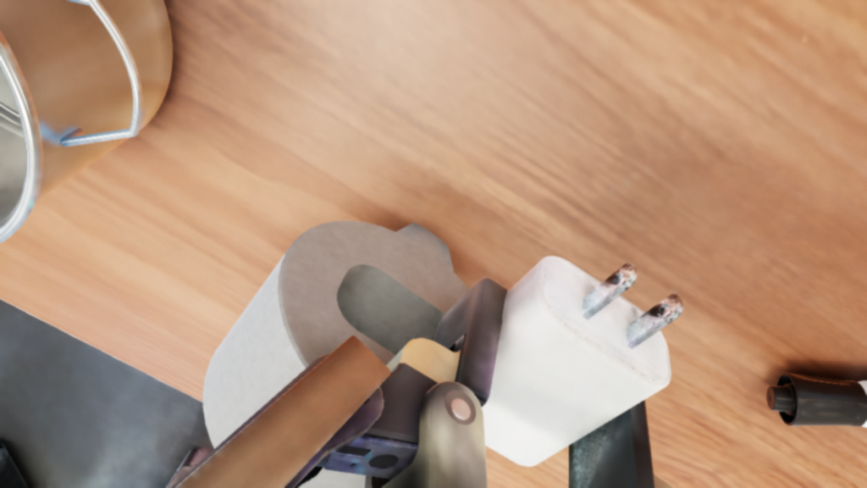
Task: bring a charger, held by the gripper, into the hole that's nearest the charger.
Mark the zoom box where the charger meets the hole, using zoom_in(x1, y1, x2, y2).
zoom_in(250, 8, 730, 488)
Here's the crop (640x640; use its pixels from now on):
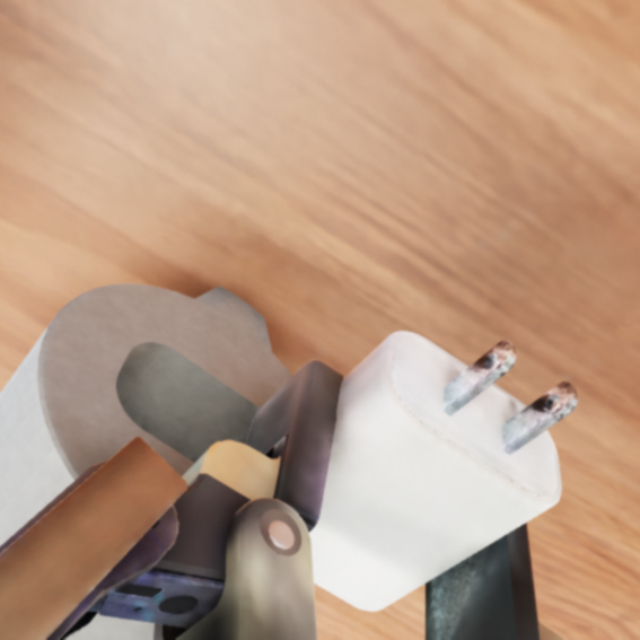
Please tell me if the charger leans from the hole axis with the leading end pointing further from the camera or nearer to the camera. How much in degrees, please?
5.8° further
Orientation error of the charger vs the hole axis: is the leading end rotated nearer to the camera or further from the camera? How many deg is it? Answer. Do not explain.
5.8° further
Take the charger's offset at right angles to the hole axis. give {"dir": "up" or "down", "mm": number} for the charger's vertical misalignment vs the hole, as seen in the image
{"dir": "down", "mm": 33.8}
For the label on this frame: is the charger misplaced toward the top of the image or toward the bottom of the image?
Bottom
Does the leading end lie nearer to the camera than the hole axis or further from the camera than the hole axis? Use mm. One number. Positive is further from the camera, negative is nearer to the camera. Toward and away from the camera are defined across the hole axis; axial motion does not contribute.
0.5
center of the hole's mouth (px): (205, 417)
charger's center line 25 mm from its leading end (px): (394, 475)
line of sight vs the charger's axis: 45.8°
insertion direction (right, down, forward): [-0.58, 0.63, 0.53]
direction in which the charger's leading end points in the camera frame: [-0.52, 0.60, 0.61]
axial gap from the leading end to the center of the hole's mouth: 2.4 mm
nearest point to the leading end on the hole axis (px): (211, 410)
